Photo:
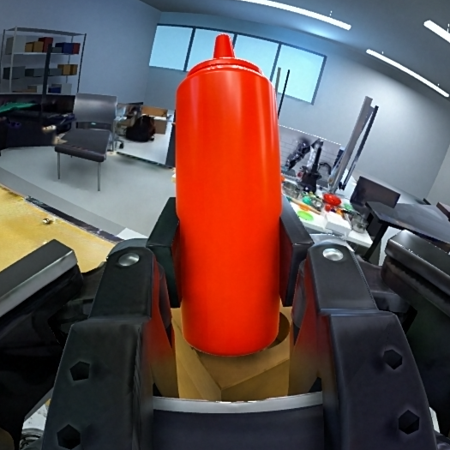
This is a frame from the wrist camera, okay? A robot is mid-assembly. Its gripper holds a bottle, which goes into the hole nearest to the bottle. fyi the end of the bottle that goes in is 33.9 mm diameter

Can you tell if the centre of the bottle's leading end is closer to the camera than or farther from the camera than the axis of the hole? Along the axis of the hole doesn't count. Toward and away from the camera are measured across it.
Closer

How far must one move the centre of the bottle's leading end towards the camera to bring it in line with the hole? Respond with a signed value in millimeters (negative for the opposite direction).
-17.5

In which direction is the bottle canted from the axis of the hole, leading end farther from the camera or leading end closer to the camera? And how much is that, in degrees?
10.8 degrees closer

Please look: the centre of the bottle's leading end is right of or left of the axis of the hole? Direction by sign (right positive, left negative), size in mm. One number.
-7.2

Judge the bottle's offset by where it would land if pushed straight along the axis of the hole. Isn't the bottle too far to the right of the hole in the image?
No

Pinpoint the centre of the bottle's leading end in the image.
(230, 334)

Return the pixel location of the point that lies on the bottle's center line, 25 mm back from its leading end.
(229, 267)

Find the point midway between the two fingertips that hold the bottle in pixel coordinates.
(228, 215)

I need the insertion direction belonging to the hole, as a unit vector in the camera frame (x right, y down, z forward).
[0.04, 0.98, 0.19]

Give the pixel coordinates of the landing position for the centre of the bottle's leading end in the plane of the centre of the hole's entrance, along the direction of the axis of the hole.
(230, 351)

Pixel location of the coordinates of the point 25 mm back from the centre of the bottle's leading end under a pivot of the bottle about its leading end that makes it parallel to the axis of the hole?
(229, 272)

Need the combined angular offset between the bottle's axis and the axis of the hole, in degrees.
10.8
